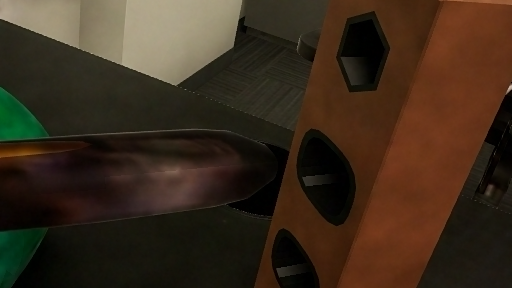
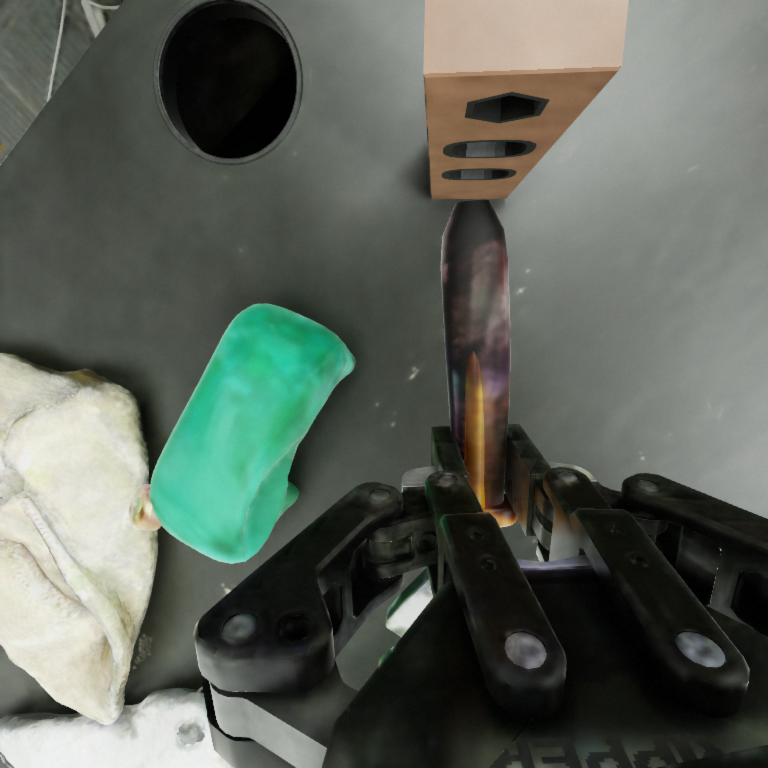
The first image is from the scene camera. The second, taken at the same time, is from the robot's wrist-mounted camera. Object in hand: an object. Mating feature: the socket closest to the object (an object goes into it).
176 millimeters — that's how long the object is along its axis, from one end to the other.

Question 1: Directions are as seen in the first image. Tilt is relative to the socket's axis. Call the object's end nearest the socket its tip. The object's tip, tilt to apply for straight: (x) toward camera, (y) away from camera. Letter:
x

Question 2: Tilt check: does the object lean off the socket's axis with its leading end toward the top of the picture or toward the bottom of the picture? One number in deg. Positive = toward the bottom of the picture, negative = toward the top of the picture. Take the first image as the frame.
1

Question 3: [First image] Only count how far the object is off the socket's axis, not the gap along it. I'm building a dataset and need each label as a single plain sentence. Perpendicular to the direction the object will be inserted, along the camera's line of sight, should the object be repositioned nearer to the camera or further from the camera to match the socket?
It should be repositioned nearer to the camera.
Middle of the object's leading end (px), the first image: [267, 161]
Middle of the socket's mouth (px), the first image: [323, 176]
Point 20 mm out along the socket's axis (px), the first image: [259, 182]
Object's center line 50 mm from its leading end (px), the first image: [77, 174]
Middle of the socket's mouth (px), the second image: [488, 149]
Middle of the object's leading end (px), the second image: [472, 202]
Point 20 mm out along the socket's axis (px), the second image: [484, 215]
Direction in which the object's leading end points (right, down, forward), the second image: [-0.03, -0.99, -0.16]
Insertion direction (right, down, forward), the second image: [0.01, -0.98, -0.22]
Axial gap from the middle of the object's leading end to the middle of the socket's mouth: 1.63 cm
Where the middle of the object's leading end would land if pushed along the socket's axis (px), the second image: [475, 147]
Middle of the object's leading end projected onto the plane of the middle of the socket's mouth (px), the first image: [318, 157]

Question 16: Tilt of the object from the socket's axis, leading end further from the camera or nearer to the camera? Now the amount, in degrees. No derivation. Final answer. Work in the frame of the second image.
Further, 3°

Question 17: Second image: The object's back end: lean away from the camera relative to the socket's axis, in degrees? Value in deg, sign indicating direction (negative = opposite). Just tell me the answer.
-3

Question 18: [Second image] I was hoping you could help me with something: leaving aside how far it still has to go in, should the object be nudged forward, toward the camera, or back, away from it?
back

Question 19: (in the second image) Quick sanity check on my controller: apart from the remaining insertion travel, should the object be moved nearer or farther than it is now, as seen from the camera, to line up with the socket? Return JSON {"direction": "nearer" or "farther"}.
{"direction": "farther"}
